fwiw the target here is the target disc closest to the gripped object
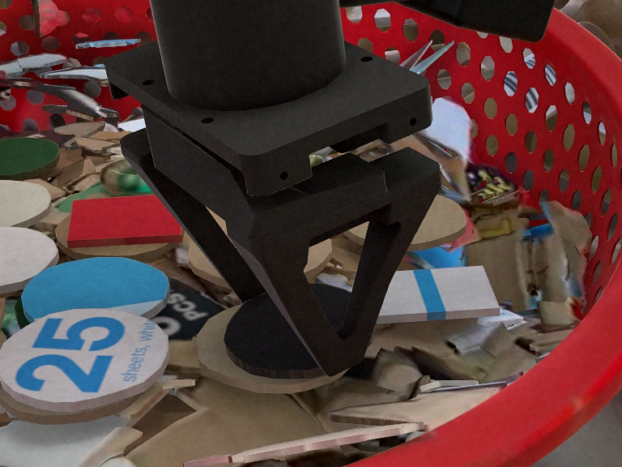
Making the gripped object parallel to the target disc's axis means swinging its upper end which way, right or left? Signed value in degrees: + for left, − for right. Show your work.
Bottom at x=300, y=333
10 mm back along its center line: x=296, y=310
If it were straight, that would be at x=299, y=309
The difference has a component of 2.9 px left
At about 2.83 px/mm, that's 2.9 / 2.83 = 1.0 mm
Its upper end leans asin(1.0 / 10) = 6° that way, so its bottom points right
Answer: -6
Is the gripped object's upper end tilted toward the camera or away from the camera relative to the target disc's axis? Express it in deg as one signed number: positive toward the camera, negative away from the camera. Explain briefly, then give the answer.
If it were straight, the gripped object would be seen about 58° from end-on
It's seen about 55° from end-on
Its upper end leans 58 - 55 = 3° toward the camera, so its bottom points away from the camera
Answer: +3
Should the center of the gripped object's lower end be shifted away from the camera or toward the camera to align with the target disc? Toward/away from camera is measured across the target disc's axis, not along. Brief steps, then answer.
Bottom at x=300, y=333, target disc at x=278, y=337
Gap along the axis ≈ 3.6 mm
Pushed straight on, it lands at x=300, y=341
Its miss has a component of 4.6 px toward the camera
Scale that way ≈ 1.48 px/mm
Offset = 4.6 / 1.48 = 3.1 mm
Answer: Away
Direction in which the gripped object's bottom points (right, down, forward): [0.12, 0.86, 0.50]
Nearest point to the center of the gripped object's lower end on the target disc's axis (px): x=278, y=329
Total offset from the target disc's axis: 8.2 mm
